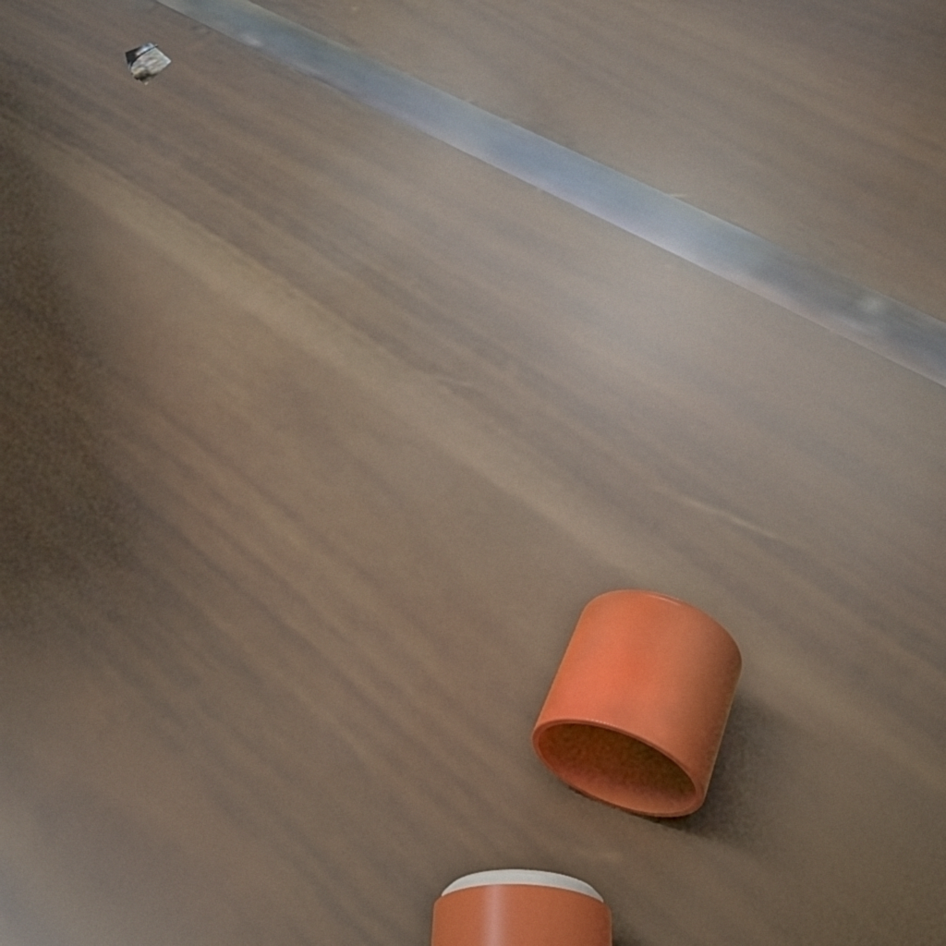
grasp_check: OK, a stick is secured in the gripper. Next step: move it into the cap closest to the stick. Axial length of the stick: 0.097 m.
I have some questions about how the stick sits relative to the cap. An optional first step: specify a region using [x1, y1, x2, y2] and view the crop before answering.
[410, 506, 850, 946]
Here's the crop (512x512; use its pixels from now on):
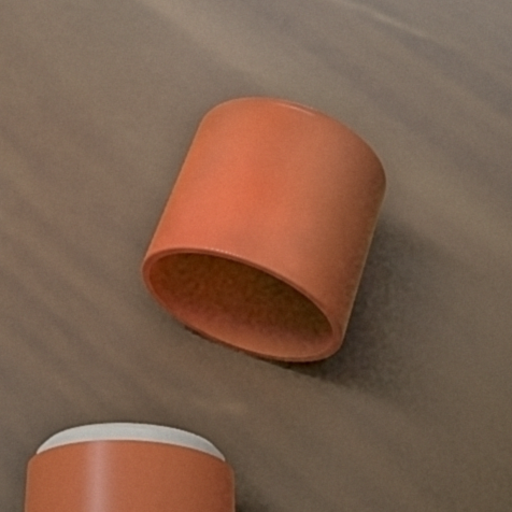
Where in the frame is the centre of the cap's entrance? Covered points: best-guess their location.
(238, 307)
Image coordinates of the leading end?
(130, 451)
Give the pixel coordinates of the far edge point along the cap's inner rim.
(224, 342)
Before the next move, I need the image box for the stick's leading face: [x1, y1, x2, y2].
[37, 420, 224, 478]
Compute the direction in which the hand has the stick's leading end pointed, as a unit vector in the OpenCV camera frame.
[0.05, -0.79, 0.61]
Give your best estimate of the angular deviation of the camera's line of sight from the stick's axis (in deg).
73.2°
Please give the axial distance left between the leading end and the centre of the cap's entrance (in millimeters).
22.6 mm
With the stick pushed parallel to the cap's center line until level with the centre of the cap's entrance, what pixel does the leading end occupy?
(191, 288)
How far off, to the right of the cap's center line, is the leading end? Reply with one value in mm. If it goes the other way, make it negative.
-6.5
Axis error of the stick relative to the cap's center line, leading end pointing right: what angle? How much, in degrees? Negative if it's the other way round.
-19.7
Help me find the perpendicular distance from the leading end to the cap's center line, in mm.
6.5 mm
